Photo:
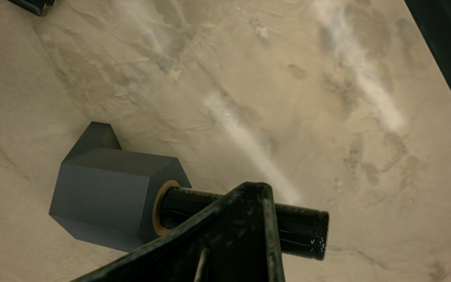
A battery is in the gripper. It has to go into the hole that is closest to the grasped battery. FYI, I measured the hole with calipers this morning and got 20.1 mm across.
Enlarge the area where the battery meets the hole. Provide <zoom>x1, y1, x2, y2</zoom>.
<zoom>110, 52, 340, 282</zoom>
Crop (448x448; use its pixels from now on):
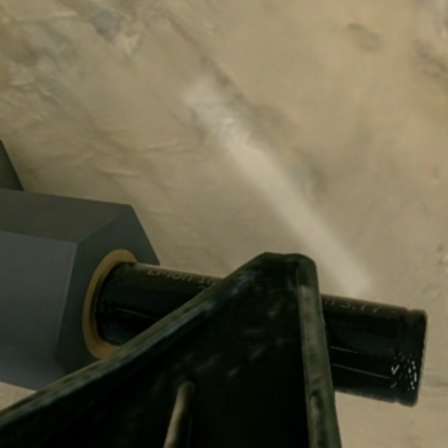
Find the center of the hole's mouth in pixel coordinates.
(114, 303)
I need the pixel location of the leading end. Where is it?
(111, 301)
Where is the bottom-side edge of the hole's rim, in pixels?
(104, 347)
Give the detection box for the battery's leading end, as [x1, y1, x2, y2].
[89, 260, 131, 342]
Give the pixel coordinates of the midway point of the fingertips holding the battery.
(244, 311)
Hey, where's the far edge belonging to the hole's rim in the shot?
(134, 307)
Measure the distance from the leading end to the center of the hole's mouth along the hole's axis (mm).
2.8 mm
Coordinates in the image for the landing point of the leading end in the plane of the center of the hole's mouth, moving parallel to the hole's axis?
(100, 299)
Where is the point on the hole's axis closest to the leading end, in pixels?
(124, 305)
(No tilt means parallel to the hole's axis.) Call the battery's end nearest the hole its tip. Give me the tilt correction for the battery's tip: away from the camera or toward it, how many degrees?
Away from the camera, 3°
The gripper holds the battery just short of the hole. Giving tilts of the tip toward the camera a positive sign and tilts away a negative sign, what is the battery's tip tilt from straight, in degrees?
+3°
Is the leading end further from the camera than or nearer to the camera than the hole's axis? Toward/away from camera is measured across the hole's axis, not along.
Nearer
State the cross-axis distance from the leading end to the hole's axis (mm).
6.2 mm
